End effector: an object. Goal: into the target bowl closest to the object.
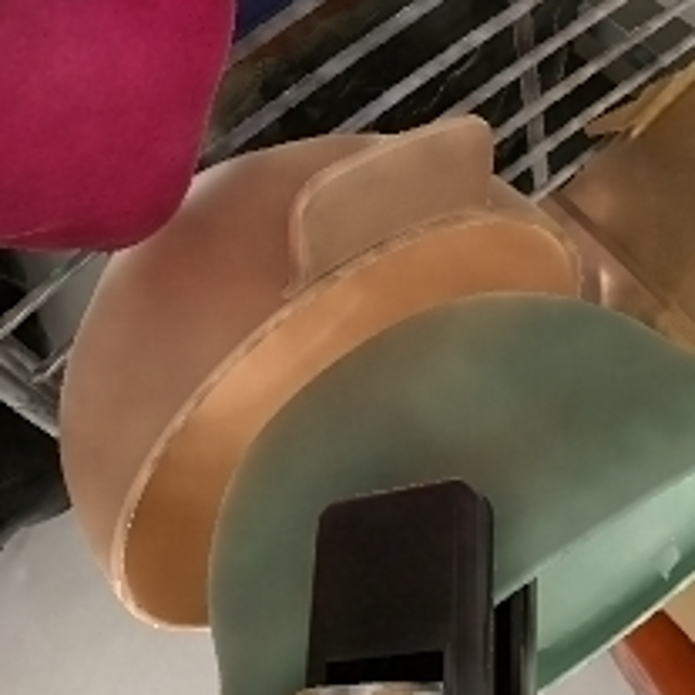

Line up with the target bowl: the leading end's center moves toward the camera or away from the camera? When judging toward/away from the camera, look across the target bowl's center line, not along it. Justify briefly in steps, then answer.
Leading end at (397, 432), target bowl at (368, 445)
Gap along the axis ≈ 6.7 mm
Pushed straight in, it lands at (376, 409)
Its miss has a component of 22.3 px toward the camera
Scale that way ≈ 2.0 px/mm
Offset = 22.3 / 2.0 = 11.2 mm
Answer: away
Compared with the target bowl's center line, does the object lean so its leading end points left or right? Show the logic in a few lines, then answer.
Leading end at (397, 432)
50 mm back along its center line: (544, 643)
If it were straight, that would be at (566, 627)
The difference has a component of 27.0 px left
At about 5.59 px/mm, that's 27.0 / 5.59 = 4.8 mm
Its back end leans asin(4.8 / 50) = 6° that way, so its leading end points right
Answer: right
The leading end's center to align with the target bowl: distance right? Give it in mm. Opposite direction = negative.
-5.9
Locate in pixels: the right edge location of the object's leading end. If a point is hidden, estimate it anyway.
(559, 316)
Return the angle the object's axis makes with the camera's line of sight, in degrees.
66°
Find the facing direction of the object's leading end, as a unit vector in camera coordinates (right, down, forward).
[-0.54, -0.76, 0.36]
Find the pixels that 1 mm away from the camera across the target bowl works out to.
1.9
